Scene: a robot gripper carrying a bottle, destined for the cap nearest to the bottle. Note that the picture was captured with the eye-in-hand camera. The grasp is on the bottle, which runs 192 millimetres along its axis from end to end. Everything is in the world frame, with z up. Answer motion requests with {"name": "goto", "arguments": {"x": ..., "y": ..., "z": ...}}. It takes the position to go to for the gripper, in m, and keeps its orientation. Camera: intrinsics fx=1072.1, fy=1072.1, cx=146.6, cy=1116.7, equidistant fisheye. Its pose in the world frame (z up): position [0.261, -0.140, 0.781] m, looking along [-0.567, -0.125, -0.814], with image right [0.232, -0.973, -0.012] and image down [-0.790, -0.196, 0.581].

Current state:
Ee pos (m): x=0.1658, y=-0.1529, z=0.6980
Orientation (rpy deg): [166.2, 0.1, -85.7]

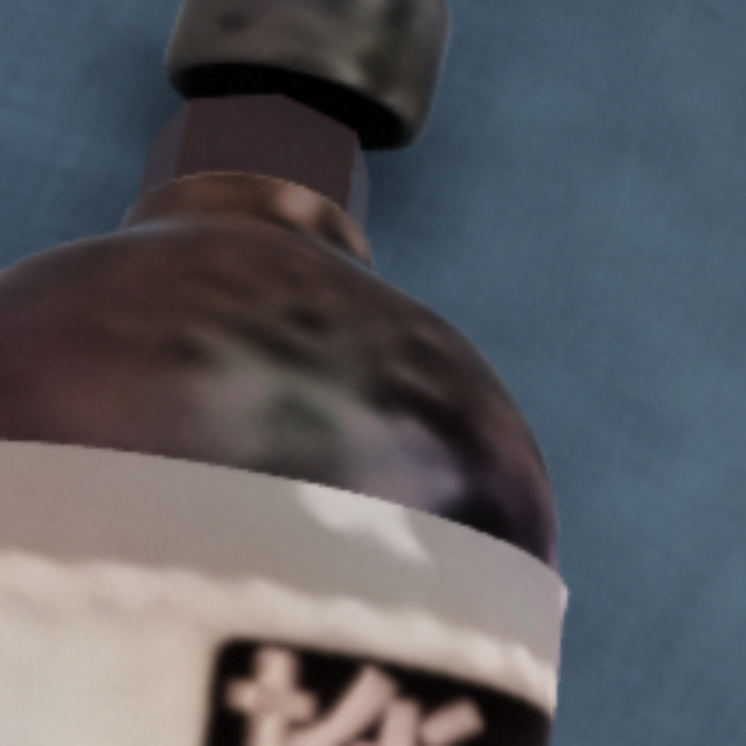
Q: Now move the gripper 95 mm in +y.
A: {"name": "goto", "arguments": {"x": 0.1658, "y": -0.0579, "z": 0.6980}}

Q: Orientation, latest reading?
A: [166.2, 0.1, -85.7]
